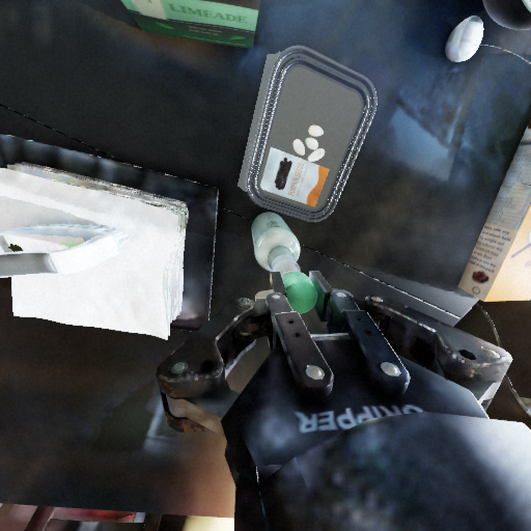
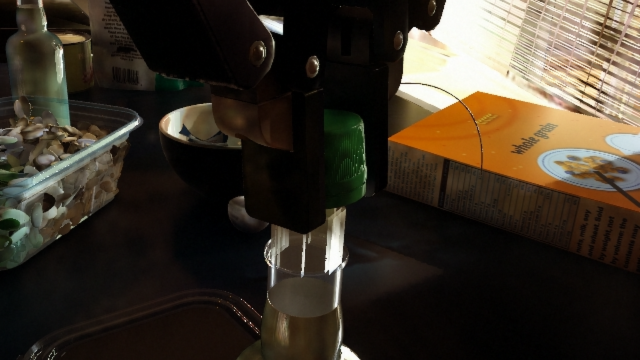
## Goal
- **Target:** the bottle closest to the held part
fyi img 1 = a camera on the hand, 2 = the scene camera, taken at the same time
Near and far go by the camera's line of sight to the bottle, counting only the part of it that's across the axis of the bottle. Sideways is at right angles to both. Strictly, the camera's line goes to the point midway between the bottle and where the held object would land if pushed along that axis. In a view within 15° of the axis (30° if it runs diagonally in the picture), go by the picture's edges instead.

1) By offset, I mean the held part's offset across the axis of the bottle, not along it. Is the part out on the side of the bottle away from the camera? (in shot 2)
Yes

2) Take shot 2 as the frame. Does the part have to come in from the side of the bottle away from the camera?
Yes

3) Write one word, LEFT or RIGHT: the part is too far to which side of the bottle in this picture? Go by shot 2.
RIGHT

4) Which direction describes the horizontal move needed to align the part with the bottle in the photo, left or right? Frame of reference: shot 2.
Left

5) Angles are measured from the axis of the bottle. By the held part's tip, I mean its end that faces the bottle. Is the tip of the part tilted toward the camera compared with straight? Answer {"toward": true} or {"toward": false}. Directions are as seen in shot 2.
{"toward": true}

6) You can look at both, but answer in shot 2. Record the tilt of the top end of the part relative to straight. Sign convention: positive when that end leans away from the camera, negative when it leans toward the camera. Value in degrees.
3°

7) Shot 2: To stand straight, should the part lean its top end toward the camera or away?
toward

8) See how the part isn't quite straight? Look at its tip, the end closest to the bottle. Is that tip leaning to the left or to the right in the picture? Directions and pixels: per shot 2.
Right

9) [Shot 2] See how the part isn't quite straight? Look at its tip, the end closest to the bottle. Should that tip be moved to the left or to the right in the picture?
Left

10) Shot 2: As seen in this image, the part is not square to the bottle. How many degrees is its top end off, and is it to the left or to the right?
7 degrees, to the left
